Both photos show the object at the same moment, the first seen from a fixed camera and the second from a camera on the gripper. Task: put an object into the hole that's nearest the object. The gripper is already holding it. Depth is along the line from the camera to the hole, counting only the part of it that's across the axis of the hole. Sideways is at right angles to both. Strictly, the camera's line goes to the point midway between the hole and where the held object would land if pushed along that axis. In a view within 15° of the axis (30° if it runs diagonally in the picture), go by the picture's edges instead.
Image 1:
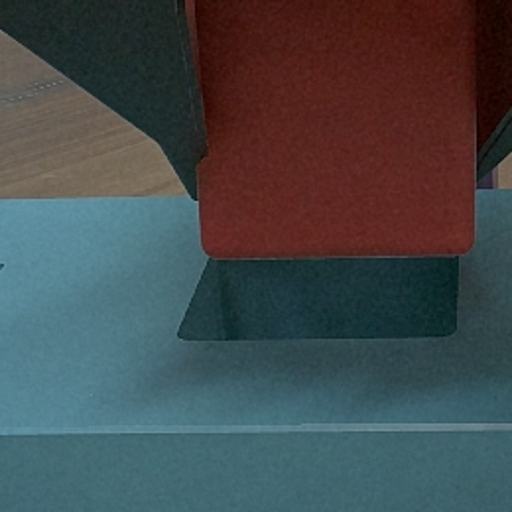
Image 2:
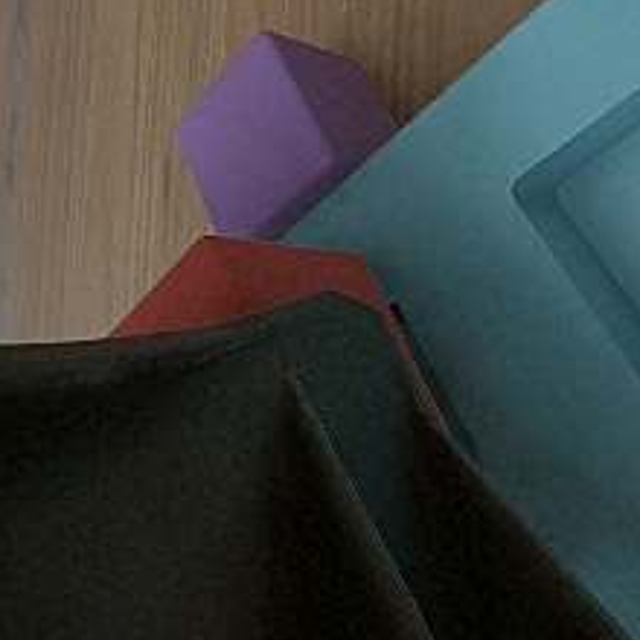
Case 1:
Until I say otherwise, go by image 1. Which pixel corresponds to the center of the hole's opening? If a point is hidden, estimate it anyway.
[326, 283]
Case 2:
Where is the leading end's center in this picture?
[343, 231]
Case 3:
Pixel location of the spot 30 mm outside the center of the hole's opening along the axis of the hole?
[315, 100]
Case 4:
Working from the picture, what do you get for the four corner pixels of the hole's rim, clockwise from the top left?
[217, 237], [459, 233], [456, 337], [173, 341]
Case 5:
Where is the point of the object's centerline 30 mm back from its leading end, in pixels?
[338, 42]
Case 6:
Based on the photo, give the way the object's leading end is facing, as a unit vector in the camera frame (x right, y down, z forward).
[0.02, 0.95, 0.32]
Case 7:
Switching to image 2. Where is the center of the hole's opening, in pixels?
[362, 417]
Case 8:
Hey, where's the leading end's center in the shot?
[338, 390]
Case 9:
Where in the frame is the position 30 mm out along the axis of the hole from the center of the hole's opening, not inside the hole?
[261, 463]
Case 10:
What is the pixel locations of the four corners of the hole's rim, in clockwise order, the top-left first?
[262, 368], [383, 277], [498, 483], [342, 553]
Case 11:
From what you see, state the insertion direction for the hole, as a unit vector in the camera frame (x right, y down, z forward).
[0.63, 0.05, 0.78]
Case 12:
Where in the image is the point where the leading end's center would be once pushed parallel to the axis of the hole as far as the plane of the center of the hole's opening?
[356, 383]
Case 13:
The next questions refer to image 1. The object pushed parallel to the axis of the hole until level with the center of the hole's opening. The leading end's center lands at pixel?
[345, 267]
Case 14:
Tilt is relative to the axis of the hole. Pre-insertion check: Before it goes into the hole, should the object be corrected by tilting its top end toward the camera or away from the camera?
Its top end should be tilted 8° toward the camera.
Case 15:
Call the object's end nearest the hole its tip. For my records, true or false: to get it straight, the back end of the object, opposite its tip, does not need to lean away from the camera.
True
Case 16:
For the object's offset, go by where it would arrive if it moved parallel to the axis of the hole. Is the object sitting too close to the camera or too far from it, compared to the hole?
Too far
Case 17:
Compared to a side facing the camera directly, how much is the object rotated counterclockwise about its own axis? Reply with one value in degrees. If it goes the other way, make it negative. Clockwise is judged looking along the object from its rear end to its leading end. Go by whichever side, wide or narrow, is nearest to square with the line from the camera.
-3
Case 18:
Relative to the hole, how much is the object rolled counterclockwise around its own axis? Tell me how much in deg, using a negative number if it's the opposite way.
2
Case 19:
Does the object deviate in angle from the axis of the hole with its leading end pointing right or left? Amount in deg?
Left, 2°
